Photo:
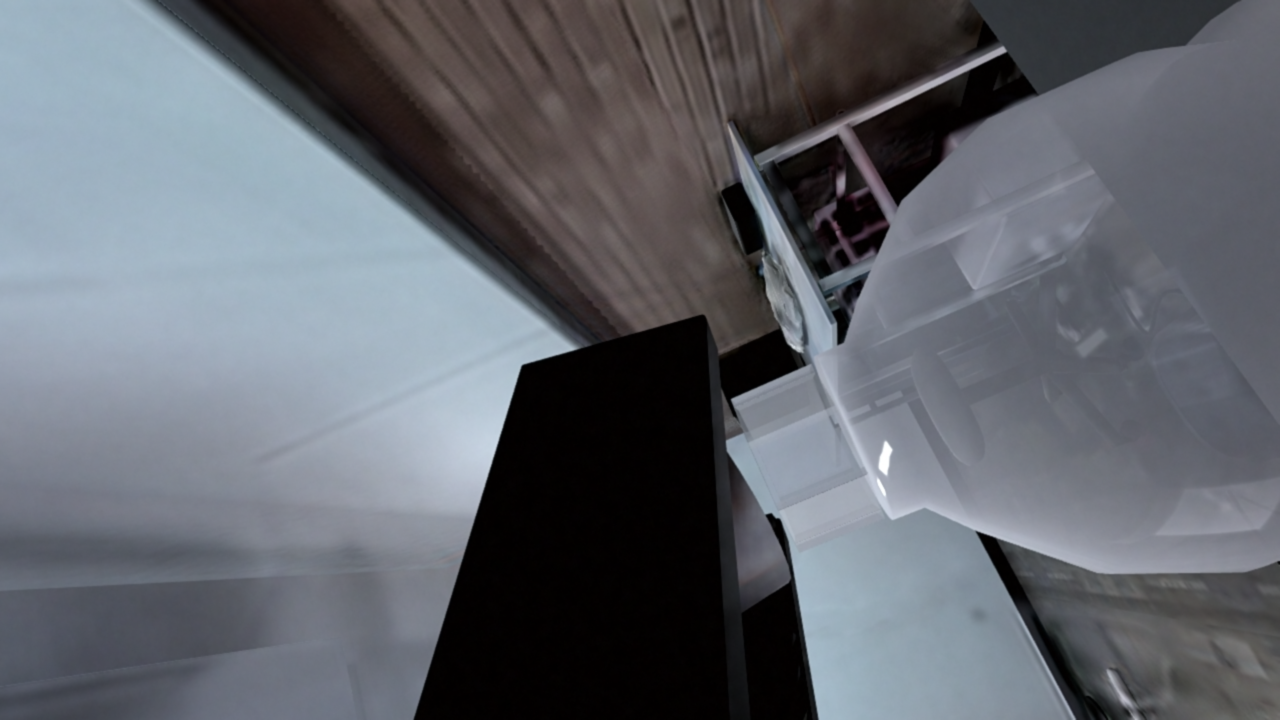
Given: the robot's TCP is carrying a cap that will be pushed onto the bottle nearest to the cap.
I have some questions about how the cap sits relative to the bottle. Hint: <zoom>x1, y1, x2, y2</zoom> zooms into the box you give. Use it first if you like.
<zoom>620, 340, 930, 650</zoom>
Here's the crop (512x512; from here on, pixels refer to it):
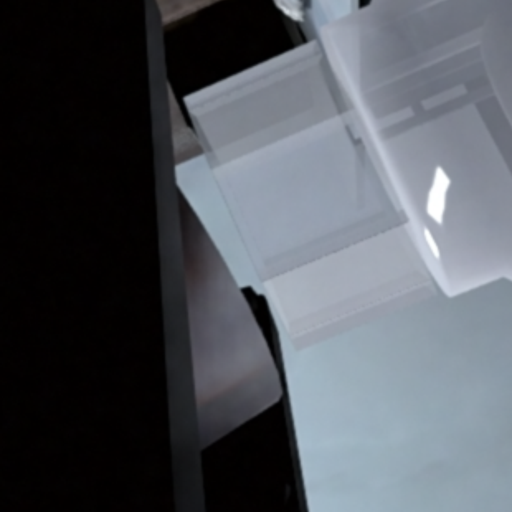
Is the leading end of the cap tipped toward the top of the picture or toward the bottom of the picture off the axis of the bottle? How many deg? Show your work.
Leading end at (182, 244)
10 mm back along its center line: (89, 300)
If it were straight, that would be at (84, 286)
The difference has a component of 14.9 px toward the bottom of the picture
At about 11.14 px/mm, that's 14.9 / 11.14 = 1.3 mm
Its rear end leans asin(1.3 / 10) = 7° that way, so its leading end points toward the top of the picture
Answer: Up, 7°
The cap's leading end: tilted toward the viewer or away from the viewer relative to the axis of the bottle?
Away
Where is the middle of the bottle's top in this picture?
(239, 219)
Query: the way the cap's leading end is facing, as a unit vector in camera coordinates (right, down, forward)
[0.87, -0.48, 0.12]
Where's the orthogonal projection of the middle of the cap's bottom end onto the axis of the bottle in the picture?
(186, 241)
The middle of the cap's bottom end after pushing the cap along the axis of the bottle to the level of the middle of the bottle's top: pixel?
(238, 221)
